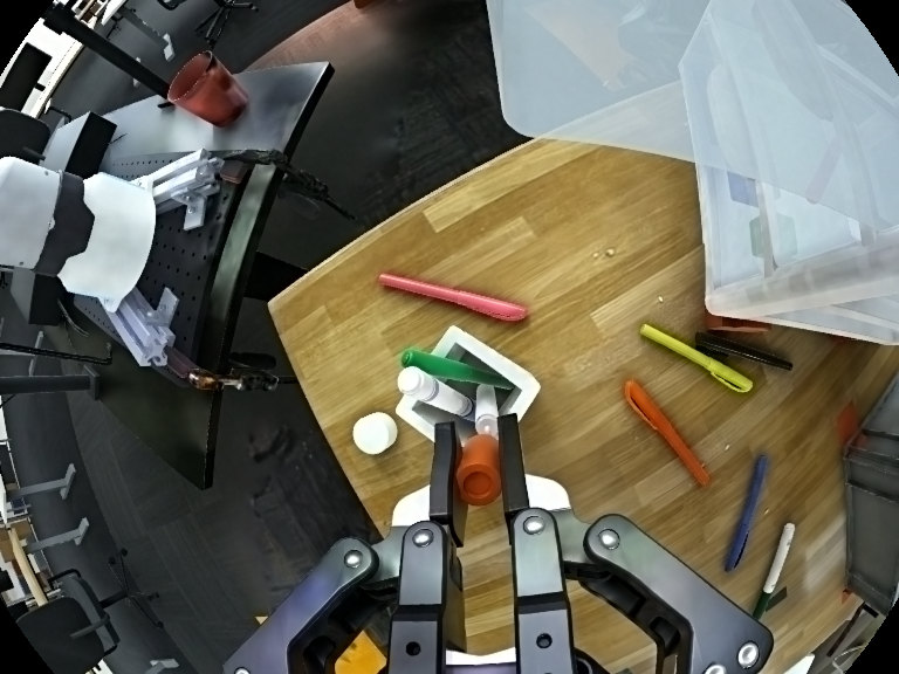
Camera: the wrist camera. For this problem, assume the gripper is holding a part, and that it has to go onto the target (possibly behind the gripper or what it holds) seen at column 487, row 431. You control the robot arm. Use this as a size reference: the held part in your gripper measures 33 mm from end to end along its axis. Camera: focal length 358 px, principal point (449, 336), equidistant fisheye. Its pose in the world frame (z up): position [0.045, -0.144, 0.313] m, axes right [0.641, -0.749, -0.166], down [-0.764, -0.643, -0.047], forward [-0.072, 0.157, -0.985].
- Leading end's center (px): (482, 453)
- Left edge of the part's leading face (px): (462, 453)
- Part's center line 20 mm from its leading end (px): (480, 470)
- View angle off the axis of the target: 13°
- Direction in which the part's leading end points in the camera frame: [0.13, 0.03, 0.99]

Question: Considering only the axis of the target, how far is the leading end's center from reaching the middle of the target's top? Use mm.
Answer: Hard to tell from nearly end-on: roughly 57 to 78 mm. A side view would settle it.
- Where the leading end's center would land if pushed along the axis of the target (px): (491, 424)

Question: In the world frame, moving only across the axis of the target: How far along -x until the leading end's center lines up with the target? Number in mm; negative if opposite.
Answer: 4.4

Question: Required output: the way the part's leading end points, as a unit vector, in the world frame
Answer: [-0.01, 0.04, -1.00]

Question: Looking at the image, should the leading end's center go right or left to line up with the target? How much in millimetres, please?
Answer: 2.0 mm left

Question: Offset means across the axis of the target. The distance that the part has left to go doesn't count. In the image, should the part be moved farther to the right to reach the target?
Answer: No

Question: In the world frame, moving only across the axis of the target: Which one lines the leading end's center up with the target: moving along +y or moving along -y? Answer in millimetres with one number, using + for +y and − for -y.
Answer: -1.2

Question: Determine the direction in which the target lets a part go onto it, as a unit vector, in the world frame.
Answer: [0.00, 0.00, -1.00]

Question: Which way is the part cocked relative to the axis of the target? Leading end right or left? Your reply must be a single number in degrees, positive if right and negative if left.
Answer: -2

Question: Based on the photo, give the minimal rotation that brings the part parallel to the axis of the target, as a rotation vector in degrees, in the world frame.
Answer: [-2, 0, 0]

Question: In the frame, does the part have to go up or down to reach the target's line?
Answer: It has to go down in the frame.

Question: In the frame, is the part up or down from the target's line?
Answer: It's up from the line in the frame.
